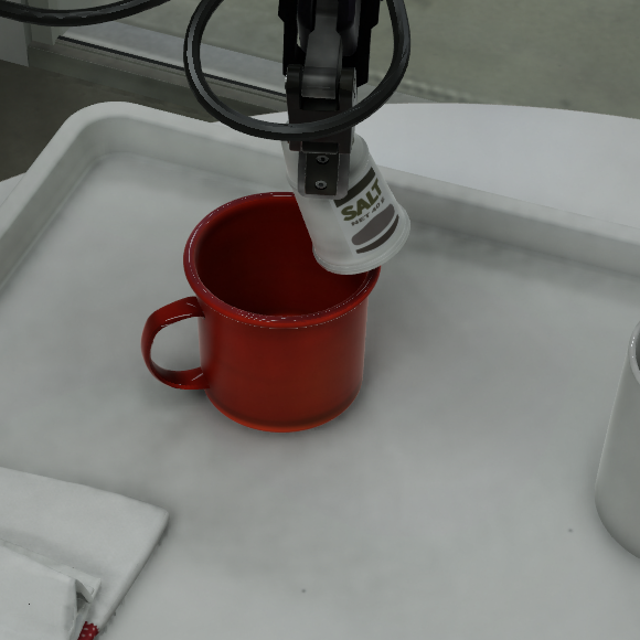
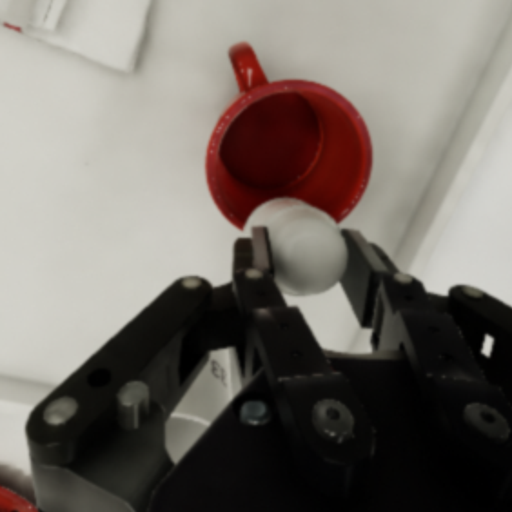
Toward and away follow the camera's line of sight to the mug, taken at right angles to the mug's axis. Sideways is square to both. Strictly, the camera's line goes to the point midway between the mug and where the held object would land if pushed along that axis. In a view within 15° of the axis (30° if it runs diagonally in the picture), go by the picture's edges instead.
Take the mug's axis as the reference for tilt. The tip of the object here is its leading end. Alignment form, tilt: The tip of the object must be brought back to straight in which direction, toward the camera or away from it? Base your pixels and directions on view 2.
The tip must be brought back 19° toward the camera.
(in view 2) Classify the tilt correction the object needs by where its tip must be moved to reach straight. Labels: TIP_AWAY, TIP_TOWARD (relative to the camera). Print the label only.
TIP_TOWARD
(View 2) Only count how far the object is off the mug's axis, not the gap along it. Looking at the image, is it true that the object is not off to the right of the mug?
Yes
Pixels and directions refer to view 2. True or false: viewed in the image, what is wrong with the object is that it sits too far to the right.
False
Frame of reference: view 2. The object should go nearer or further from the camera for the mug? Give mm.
Nearer, 29.2 mm.
